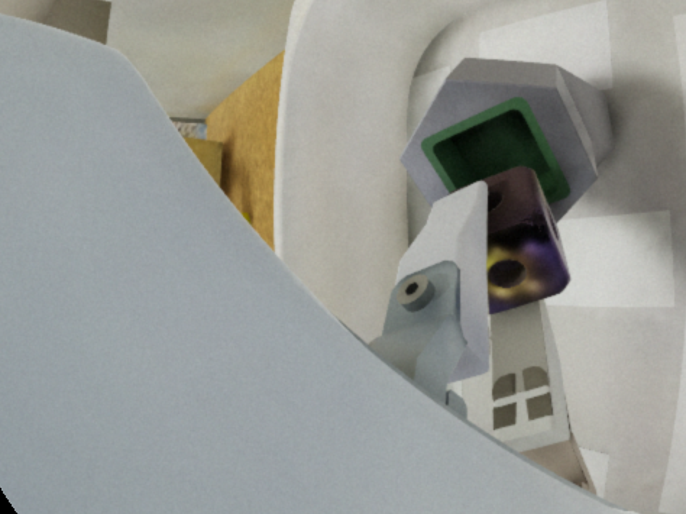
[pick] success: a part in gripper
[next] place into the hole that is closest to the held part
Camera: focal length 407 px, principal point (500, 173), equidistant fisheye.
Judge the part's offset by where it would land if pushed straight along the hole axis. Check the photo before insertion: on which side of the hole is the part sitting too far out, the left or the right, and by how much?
The right, 6.4 mm
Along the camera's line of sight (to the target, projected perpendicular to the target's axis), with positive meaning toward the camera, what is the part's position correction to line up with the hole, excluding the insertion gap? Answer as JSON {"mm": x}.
{"mm": 11.7}
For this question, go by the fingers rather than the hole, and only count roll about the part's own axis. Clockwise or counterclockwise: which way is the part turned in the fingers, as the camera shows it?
clockwise
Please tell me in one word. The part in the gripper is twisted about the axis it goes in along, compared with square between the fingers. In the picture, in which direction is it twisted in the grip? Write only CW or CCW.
CW
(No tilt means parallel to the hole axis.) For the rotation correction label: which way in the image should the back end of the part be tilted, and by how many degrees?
Left, 9.1°
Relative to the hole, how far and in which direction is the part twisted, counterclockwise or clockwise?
It's twisted 5.2° clockwise.
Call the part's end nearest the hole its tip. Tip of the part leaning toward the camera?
No
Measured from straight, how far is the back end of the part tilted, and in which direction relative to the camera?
2.0°, toward the camera
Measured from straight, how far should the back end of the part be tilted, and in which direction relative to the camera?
2.0°, away from the camera
